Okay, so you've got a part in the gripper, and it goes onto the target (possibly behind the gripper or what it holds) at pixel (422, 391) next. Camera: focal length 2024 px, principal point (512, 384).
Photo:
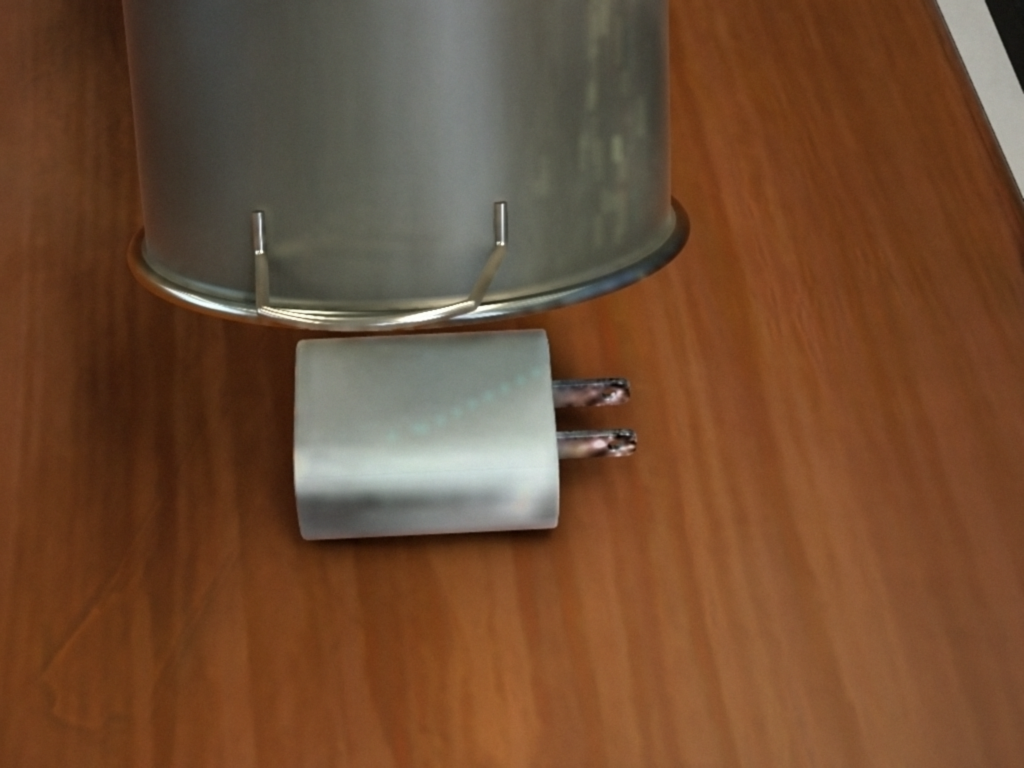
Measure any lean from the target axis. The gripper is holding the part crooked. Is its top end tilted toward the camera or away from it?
away
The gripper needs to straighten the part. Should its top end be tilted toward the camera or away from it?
toward
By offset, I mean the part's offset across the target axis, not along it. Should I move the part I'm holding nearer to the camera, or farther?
I should move it nearer.
